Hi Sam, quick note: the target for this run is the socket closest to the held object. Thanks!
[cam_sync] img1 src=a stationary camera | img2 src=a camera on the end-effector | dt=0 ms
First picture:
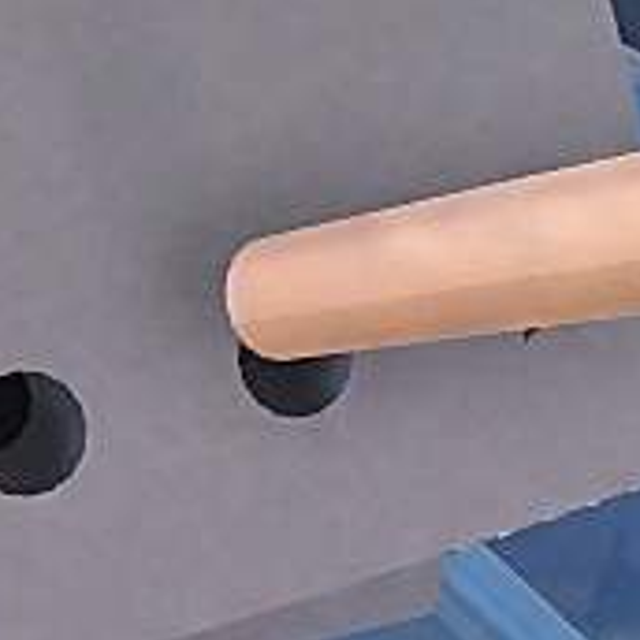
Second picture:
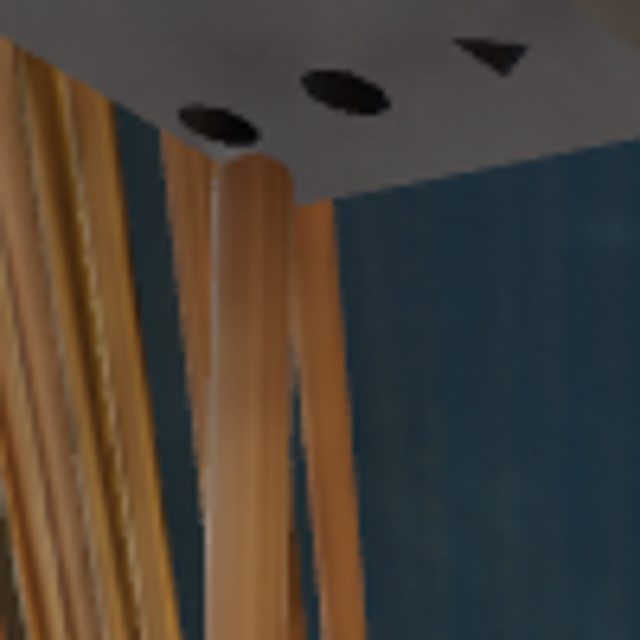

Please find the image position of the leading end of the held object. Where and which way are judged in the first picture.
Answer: (268, 299)
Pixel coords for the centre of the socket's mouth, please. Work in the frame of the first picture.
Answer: (296, 356)
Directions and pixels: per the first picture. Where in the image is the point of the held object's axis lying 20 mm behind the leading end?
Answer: (521, 254)
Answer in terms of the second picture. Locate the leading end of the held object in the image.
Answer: (254, 179)
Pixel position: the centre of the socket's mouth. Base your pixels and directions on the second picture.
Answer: (345, 92)
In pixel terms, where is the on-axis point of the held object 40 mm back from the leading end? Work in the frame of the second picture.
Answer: (247, 605)
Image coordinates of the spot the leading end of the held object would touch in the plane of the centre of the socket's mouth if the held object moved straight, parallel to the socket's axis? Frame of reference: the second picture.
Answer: (278, 73)
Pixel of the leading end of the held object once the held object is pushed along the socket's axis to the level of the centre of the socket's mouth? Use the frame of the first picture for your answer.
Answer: (227, 297)
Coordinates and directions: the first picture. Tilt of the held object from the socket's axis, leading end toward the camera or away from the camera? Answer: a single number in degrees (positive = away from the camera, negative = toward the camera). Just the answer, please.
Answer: -20
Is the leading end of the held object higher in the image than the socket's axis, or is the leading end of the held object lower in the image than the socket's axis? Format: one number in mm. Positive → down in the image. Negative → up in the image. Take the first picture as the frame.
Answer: -3.3
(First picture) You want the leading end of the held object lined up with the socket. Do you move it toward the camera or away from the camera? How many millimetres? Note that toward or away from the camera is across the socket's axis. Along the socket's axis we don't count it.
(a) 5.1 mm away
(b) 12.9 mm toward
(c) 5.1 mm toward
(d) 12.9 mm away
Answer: a
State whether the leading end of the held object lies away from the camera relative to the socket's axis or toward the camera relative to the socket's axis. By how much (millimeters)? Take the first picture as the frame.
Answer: Toward, 5.1 mm
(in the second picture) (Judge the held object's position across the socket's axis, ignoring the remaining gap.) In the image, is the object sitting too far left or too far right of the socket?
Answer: Left
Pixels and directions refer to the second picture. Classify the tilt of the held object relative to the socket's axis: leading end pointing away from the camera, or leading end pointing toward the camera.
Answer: Away
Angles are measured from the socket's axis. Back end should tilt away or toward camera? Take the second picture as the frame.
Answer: away
